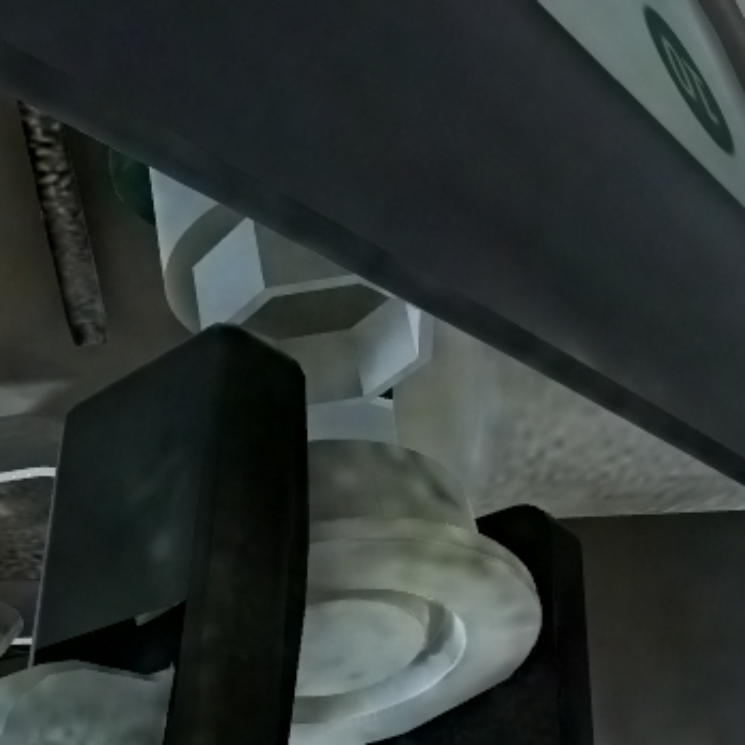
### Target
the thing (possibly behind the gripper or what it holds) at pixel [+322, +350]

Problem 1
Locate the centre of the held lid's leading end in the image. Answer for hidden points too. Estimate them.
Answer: (311,540)

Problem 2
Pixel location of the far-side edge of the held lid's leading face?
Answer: (328,619)

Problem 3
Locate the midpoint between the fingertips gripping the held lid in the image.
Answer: (346,459)

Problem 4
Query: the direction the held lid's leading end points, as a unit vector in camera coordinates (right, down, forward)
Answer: [-0.16, -0.82, 0.54]

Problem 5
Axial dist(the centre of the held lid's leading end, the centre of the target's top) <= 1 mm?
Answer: No

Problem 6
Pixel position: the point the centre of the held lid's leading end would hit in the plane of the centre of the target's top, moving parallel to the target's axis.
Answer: (279,353)

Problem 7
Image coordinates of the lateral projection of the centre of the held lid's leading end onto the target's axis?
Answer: (357,536)

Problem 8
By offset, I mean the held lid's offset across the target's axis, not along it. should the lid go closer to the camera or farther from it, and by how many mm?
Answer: farther from the camera, 1 mm

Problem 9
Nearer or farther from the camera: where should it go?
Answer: farther

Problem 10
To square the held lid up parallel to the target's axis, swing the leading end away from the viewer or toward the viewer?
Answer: Toward

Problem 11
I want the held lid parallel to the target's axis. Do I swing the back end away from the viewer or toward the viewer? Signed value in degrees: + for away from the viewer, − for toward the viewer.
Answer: 9

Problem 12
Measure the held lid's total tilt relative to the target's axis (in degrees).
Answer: 9°
